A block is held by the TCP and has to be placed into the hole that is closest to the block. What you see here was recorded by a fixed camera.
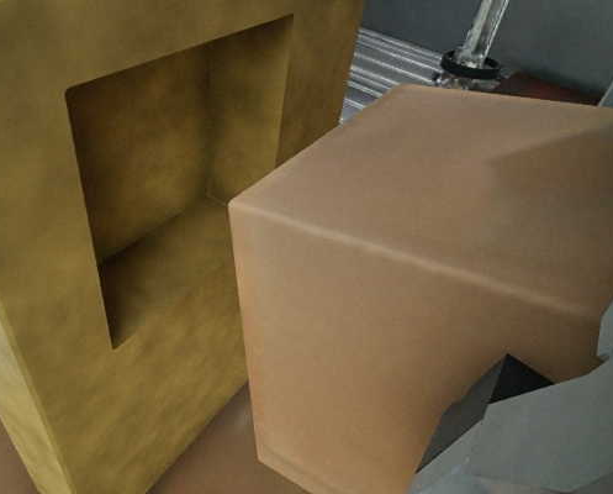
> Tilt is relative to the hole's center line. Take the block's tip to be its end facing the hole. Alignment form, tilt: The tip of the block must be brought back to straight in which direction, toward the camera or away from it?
The tip must be brought back 7° toward the camera.

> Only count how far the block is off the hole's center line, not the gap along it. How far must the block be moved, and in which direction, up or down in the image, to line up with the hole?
3.3 mm up

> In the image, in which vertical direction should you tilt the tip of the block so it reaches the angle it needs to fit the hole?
Up

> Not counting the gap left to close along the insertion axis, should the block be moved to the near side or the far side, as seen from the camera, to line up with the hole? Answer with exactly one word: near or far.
near
